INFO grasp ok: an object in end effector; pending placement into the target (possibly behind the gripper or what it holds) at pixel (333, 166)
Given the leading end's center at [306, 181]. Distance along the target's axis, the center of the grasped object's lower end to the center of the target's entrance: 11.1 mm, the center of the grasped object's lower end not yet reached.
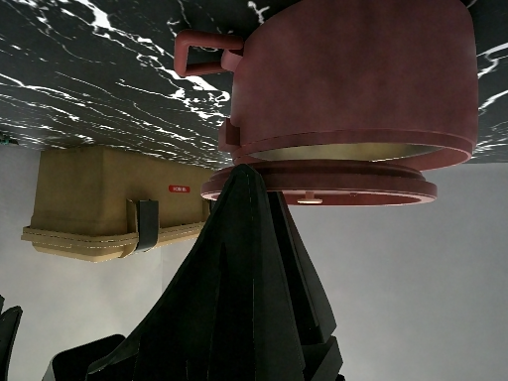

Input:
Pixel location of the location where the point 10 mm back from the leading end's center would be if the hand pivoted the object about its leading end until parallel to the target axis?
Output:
[305, 195]
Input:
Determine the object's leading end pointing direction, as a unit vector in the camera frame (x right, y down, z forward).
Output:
[0.03, -0.99, 0.10]
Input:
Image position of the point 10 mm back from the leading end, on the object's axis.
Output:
[306, 195]
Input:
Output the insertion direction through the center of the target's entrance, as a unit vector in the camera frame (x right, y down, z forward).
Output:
[0.03, -1.00, 0.03]
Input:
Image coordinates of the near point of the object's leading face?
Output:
[297, 159]
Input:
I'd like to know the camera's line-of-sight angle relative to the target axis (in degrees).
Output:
82 degrees
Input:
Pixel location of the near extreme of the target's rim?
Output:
[343, 143]
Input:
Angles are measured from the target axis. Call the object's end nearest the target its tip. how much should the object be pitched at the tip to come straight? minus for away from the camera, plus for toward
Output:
+4°
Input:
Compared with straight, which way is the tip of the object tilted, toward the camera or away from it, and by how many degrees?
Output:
Away from the camera, 4°
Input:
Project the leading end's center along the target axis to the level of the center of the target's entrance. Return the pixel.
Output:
[306, 166]
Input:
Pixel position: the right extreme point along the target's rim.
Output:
[451, 165]
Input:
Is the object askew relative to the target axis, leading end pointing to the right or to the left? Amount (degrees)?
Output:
left, 1 degree
